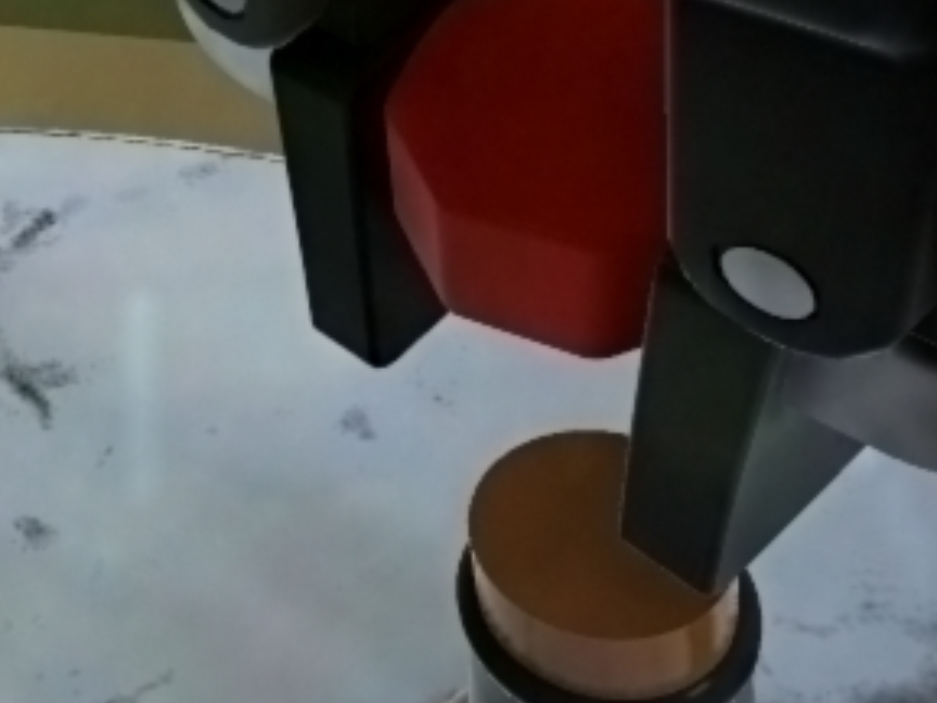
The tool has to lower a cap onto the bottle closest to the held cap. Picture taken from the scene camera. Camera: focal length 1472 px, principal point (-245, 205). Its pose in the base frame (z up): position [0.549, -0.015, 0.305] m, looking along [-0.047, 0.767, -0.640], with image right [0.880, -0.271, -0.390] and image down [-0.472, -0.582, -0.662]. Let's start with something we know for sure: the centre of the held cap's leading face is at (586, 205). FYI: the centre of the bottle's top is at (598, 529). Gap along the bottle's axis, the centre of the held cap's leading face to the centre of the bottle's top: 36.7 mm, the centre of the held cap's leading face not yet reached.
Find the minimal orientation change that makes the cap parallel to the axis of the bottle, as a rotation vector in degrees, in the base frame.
[-7, 4, 0]
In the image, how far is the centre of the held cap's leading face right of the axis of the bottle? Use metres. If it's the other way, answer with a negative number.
0.0002
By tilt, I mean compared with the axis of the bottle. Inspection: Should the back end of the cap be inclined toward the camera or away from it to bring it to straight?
The back end should be inclined 8° away from the camera.
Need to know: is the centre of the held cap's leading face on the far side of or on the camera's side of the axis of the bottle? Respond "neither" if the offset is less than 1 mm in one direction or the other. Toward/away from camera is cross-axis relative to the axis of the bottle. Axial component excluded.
Far side
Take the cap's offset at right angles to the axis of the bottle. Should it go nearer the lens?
Yes
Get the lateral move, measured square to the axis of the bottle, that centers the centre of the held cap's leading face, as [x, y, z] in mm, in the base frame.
[-2.7, -3.4, 0.0]
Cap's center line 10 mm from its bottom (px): (585, 121)
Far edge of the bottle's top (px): (593, 428)
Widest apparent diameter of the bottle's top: 276 px
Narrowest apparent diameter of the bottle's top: 206 px
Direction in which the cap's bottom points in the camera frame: [0.41, 0.55, 0.72]
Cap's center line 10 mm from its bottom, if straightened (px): (581, 105)
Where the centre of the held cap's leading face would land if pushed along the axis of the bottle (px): (598, 485)
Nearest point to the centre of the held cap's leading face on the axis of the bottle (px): (585, 252)
